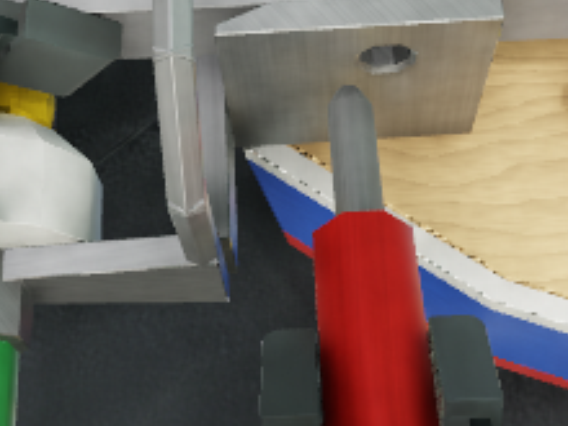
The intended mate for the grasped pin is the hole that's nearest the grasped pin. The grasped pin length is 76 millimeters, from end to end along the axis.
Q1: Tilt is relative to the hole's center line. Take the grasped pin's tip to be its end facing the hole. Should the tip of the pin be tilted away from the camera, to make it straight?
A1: No
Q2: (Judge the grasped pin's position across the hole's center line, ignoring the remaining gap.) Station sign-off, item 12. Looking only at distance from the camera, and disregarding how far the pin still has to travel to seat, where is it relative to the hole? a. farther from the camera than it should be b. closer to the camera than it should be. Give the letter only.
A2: a
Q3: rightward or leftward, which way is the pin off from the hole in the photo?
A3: leftward
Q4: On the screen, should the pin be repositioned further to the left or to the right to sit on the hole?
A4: It should be repositioned further to the right.
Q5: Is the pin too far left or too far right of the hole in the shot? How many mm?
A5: Left, 7.4 mm
